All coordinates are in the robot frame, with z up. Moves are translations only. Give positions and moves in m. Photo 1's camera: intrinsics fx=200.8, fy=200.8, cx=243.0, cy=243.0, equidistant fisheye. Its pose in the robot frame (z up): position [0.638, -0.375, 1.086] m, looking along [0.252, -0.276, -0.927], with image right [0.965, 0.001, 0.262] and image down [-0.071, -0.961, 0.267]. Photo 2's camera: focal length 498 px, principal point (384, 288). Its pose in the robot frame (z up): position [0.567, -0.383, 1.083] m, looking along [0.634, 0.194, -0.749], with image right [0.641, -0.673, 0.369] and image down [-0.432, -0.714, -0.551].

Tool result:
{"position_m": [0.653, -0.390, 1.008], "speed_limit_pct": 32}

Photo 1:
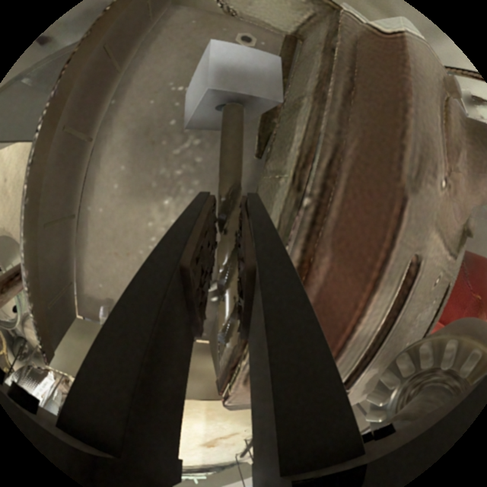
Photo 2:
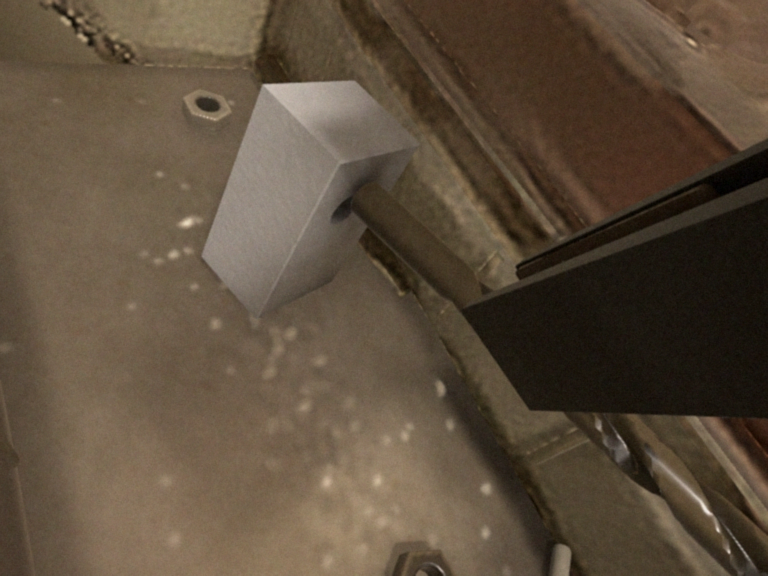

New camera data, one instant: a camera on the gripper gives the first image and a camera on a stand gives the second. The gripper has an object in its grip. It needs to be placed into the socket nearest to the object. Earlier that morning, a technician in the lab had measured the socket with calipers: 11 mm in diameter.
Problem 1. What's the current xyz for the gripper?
[0.653, -0.390, 1.008]
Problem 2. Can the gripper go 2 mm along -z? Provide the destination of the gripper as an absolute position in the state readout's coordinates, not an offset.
[0.653, -0.390, 1.006]
